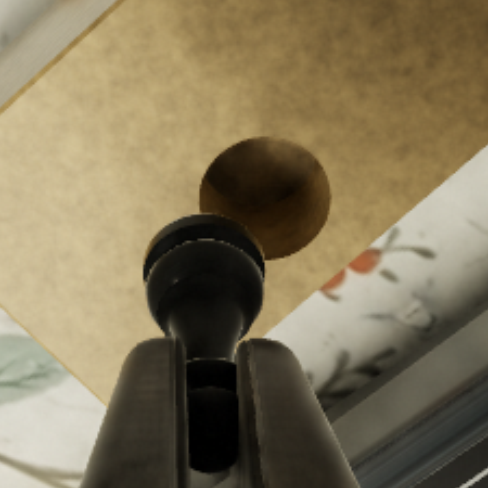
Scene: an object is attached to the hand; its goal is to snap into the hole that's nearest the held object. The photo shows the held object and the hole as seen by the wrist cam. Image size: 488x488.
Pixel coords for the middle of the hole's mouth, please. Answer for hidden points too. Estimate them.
(264,199)
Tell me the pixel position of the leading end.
(203,261)
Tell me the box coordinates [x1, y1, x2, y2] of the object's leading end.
[143, 210, 263, 309]
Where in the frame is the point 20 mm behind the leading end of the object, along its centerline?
(209,422)
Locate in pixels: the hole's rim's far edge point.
(270,260)
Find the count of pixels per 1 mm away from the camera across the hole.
7.6
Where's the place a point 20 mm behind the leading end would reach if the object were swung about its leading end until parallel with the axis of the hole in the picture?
(207,388)
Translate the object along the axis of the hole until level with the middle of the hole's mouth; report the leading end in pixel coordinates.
(200,164)
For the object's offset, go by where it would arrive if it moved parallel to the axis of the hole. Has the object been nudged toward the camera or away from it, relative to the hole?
Toward it
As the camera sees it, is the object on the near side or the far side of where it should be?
the near side
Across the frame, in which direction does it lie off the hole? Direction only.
left
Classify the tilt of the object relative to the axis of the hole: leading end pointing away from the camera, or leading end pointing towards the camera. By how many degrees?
towards, 10°
